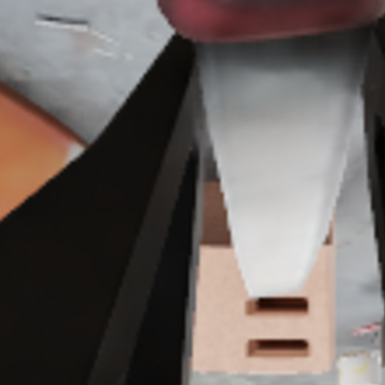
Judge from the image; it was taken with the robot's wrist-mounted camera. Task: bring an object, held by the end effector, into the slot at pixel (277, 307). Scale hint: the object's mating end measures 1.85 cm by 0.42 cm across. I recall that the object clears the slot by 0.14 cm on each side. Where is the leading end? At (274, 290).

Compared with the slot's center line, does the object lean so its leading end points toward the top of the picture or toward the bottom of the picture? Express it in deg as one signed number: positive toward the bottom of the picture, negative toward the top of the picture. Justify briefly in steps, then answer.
Leading end at (274, 290)
50 mm back along its center line: (277, 259)
If it were straight, that would be at (253, 299)
The difference has a component of 40.1 px toward the top of the picture
At about 3.48 px/mm, that's 40.1 / 3.48 = 11.5 mm
Its back end leans asin(11.5 / 50) = 13° that way, so its leading end points toward the bottom of the picture
So: 13
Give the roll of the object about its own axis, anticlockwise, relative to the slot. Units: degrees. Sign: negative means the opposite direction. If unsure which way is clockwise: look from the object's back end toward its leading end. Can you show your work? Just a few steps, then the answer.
Across its leading end, its midline runs from (248, 293) to (300, 286)
Matched to the slot, that would run from (248, 290) to (300, 289)
So it's rolled about 9° anticlockwise
So: 9
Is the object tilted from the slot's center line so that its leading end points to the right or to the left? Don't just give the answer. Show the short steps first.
Leading end at (274, 290)
50 mm back along its center line: (277, 259)
If it were straight, that would be at (253, 299)
The difference has a component of 23.1 px to the right
At about 3.72 px/mm, that's 23.1 / 3.72 = 6.2 mm
Its back end leans asin(6.2 / 50) = 7° that way, so its leading end points to the left
So: left
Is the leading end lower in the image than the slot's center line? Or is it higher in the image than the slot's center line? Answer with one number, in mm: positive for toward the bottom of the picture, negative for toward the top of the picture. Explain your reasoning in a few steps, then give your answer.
Leading end at (274, 290), slot at (277, 307)
Gap along the axis ≈ 15.2 mm
Pushed straight in, it lands at (279, 287)
Its miss has a component of 19.4 px toward the top of the picture
Scale that way ≈ 2.73 px/mm
Offset = 19.4 / 2.73 = 7.1 mm
So: -7.1
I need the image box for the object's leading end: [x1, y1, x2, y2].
[247, 280, 301, 299]
